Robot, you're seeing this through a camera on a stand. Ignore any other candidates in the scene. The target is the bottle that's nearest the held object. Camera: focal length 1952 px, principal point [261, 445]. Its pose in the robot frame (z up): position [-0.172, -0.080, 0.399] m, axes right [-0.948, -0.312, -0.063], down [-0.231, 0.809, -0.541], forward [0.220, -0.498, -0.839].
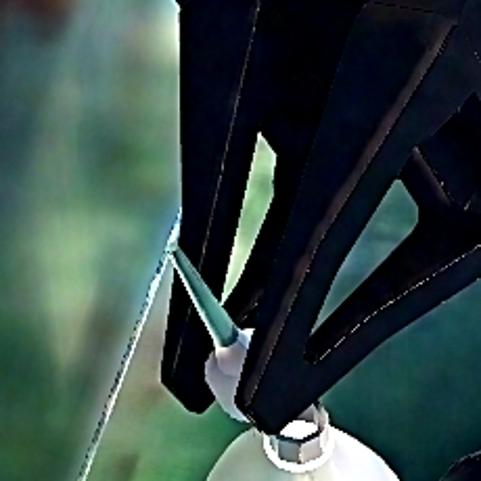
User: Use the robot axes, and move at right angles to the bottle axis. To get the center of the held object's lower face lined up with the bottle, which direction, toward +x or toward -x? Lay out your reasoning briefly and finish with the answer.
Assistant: Move to the right ≈ 7.0 mm, along [-0.92, -0.39, 0.00]
Move away from the viewer ≈ -5.1 mm, along [0.39, -0.92, 0.00]
x: 7.0 × -0.92 + -5.1 × 0.39 = -8.4 mm
Final answer: -x
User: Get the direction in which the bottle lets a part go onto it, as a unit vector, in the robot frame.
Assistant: [0.00, 0.00, -1.00]
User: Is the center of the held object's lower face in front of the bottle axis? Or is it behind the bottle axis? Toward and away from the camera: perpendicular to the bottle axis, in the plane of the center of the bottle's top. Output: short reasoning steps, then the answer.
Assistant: Bottom at [258, 388], bottle at [297, 418]
Gap along the axis ≈ 4.4 mm
Pushed straight on, it lands at [260, 401]
Its miss has a component of 21.1 px away from the viewer
Scale that way ≈ 4.13 px/mm
Offset = 21.1 / 4.13 = 5.1 mm
Final answer: Behind
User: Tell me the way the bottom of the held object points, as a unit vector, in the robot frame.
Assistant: [-0.27, -0.07, -0.96]
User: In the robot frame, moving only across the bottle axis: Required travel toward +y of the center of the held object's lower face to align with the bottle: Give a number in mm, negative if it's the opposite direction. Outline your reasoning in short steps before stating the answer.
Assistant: Move to the right ≈ 7.0 mm, along [-0.92, -0.39, 0.00]
Move away from the viewer ≈ -5.1 mm, along [0.39, -0.92, 0.00]
y: 7.0 × -0.39 + -5.1 × -0.92 = 2.0 mm
Final answer: 2.0
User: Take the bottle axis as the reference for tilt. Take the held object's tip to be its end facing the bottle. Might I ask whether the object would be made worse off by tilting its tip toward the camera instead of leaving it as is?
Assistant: Yes
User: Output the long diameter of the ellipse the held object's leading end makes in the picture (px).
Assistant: 82 px
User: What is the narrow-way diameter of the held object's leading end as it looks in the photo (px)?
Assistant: 63 px
